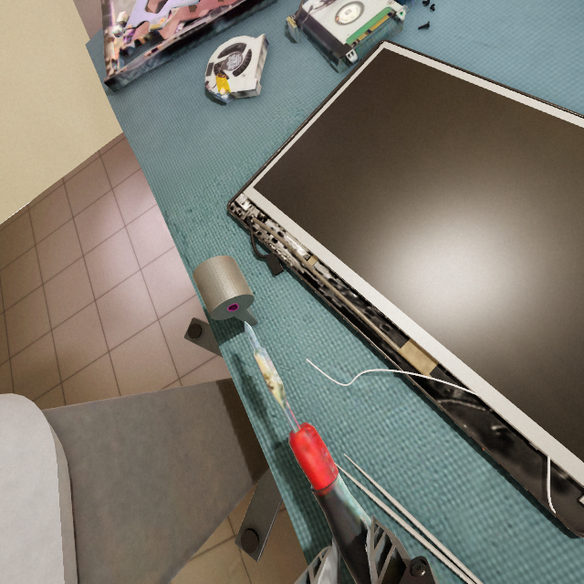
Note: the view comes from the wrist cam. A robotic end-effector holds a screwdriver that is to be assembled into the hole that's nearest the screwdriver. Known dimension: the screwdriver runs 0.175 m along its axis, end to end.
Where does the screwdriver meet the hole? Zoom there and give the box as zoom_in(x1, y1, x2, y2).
zoom_in(190, 260, 290, 360)
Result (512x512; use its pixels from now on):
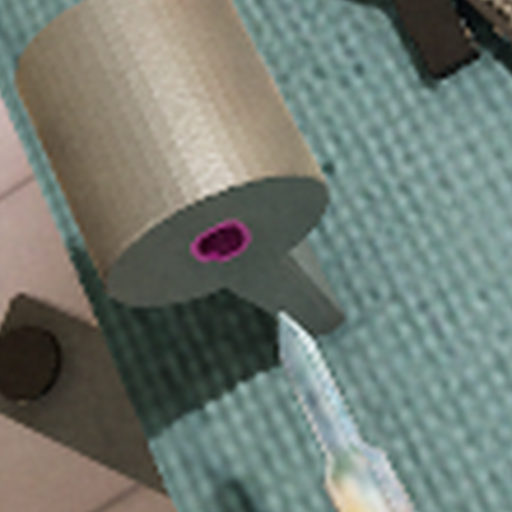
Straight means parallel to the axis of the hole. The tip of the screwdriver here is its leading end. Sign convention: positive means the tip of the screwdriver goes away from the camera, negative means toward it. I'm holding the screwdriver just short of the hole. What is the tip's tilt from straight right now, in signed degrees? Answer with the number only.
-6
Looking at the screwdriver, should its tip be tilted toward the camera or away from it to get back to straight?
away
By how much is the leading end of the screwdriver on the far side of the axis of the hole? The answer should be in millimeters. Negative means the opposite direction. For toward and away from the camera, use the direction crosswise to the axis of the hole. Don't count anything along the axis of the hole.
+3.7
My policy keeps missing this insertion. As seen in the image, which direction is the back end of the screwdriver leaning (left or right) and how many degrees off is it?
Right, 4 degrees
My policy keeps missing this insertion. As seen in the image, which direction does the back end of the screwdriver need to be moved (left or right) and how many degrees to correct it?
Left, 4 degrees
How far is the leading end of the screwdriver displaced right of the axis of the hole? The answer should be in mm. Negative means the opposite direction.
+2.4
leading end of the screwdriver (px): [278, 314]
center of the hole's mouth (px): [222, 243]
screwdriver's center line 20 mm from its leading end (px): [356, 450]
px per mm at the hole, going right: 8.0
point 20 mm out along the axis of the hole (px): [288, 378]
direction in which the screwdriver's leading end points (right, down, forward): [-0.53, -0.82, 0.22]
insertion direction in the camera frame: [-0.48, -0.81, 0.34]
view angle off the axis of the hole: 67°
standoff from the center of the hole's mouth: 10.7 mm
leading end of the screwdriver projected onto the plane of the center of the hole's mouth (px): [244, 244]
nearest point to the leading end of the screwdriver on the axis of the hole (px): [256, 314]
